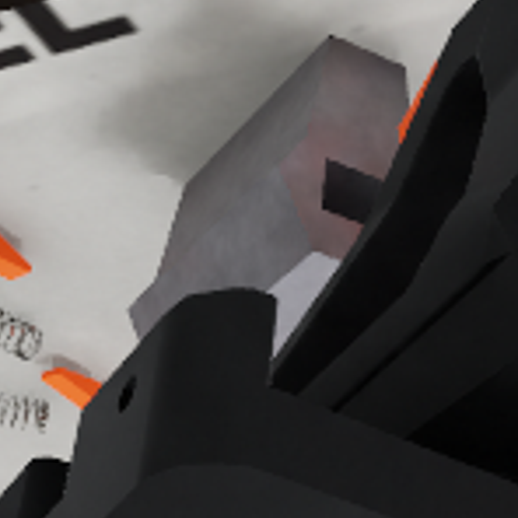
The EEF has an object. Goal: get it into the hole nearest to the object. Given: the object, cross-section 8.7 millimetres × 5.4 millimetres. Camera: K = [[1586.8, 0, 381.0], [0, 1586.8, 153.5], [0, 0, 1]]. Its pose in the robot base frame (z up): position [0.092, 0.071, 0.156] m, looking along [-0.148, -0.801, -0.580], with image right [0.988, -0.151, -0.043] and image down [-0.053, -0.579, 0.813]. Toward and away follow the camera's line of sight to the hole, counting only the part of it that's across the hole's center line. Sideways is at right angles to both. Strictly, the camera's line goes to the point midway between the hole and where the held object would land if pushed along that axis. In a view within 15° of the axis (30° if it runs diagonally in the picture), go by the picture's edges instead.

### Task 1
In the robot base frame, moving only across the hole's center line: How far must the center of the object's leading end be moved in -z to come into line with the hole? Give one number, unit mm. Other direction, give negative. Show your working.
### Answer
Move down in the image ≈ 1.5 mm, along [0.61, -0.53, 0.59]
Move away from the camera ≈ 4.4 mm, along [0.45, -0.39, -0.81]
z: 1.5 × 0.59 + 4.4 × -0.81 = -2.7 mm
Final answer: +2.7

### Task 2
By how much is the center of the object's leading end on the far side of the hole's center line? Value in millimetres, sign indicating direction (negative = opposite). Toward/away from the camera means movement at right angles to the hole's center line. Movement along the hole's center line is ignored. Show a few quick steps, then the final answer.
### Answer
Leading end at [403, 144], hole at [360, 197]
Gap along the axis ≈ 17.8 mm
Pushed straight in, it lands at [336, 204]
Its miss has a component of 22.1 px toward the camera
Scale that way ≈ 5.02 px/mm
Offset = 22.1 / 5.02 = 4.4 mm
Final answer: -4.4

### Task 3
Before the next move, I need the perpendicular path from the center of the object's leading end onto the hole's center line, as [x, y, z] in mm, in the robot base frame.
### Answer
[2.9, -2.5, -2.7]

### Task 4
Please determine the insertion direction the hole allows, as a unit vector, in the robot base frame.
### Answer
[-0.65, -0.76, 0.00]
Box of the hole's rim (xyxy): [321, 157, 396, 236]
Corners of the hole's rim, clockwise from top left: [325, 157], [396, 185], [394, 236], [321, 209]
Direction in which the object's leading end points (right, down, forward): [-0.54, 0.55, 0.64]
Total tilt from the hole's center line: 6°
